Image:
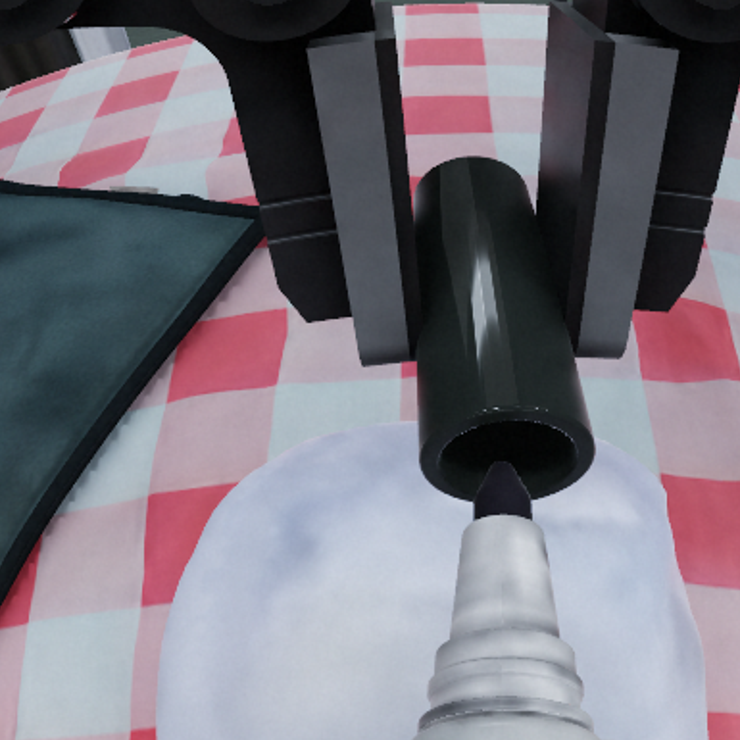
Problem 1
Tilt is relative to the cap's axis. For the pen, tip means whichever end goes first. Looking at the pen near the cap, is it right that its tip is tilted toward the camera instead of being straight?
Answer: No

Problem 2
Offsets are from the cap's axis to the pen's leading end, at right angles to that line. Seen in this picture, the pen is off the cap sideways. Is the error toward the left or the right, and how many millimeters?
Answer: Toward the left, 0.6 mm

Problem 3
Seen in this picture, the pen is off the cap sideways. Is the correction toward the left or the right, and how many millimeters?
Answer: Toward the right, 0.6 mm

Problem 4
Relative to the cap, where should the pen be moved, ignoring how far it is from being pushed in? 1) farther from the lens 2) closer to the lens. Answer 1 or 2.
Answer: 1

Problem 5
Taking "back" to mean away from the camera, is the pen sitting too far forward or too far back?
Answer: too far forward

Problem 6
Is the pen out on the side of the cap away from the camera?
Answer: No

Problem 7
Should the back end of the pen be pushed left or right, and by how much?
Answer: Right, 4°

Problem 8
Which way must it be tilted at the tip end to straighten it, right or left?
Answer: left
